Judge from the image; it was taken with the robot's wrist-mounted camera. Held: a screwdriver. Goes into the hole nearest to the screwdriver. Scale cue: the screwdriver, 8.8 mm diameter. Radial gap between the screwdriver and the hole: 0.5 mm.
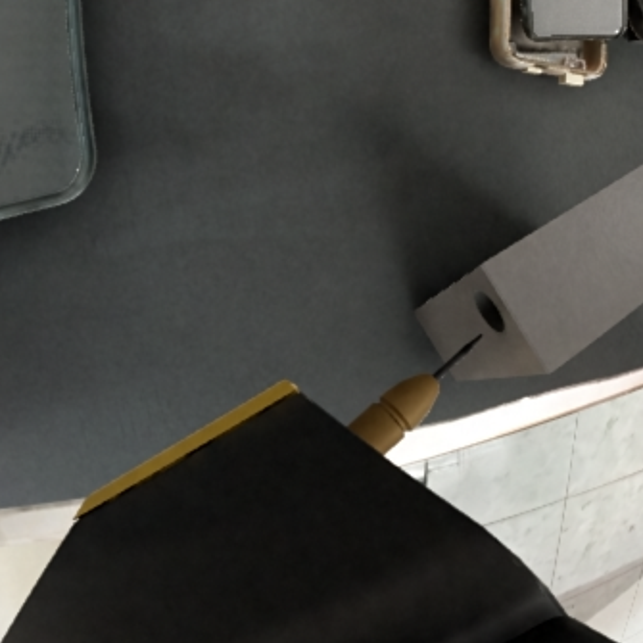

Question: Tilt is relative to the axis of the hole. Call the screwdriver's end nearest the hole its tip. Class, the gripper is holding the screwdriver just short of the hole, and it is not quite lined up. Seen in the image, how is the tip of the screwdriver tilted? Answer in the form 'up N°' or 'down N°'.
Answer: up 8.9°
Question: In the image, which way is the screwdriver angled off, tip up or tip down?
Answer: Tip up
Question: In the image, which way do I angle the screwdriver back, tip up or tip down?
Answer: Tip down
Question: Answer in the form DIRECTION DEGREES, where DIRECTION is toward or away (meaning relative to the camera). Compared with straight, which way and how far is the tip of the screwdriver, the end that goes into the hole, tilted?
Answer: away 5.1
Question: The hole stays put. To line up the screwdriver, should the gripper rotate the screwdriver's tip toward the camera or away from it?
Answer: Rotate the tip 5.1° toward the camera.
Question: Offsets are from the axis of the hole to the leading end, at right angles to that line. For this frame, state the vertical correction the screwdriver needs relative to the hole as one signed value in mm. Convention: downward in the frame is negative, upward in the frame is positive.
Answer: +3.0 mm
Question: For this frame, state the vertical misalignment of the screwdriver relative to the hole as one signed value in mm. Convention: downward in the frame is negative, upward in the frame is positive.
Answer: -3.0 mm
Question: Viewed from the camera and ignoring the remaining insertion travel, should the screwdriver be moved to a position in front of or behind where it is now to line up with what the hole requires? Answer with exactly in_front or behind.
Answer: in_front
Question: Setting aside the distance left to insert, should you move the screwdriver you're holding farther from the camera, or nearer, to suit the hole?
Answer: Nearer
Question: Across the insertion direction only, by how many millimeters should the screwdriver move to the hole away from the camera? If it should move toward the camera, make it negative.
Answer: -2.1 mm
